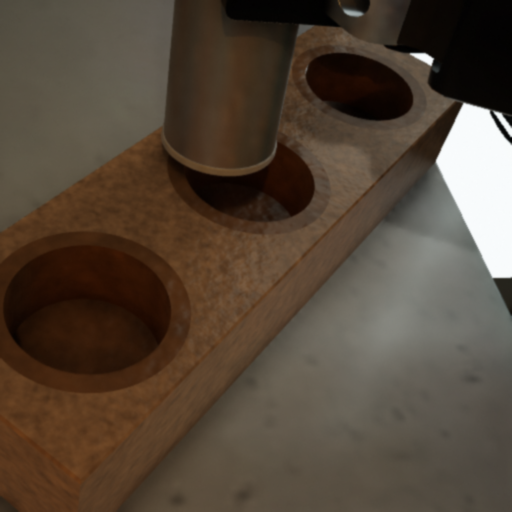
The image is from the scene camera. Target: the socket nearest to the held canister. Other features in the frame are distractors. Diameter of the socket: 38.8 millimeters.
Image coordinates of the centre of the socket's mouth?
(250, 174)

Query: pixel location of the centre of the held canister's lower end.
(218, 142)

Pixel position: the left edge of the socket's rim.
(185, 158)

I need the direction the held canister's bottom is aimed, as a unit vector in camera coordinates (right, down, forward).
[-0.15, 0.73, 0.66]

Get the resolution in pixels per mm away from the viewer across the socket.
2.2

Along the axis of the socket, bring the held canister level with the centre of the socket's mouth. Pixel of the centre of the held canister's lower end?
(214, 160)

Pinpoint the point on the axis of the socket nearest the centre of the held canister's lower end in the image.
(255, 155)

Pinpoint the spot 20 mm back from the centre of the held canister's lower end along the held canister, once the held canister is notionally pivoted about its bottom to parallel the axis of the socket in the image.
(231, 84)

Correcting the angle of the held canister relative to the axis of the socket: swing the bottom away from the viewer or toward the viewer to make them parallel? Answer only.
Away

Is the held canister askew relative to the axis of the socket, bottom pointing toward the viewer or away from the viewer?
Toward

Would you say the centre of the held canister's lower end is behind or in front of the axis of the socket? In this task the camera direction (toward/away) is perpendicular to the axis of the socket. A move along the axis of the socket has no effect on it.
Behind

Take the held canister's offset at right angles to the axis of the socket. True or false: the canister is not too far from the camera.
False

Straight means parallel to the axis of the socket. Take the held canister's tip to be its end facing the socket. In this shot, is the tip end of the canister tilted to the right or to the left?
It's tilted to the right.

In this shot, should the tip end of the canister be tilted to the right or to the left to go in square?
It should be tilted to the left.
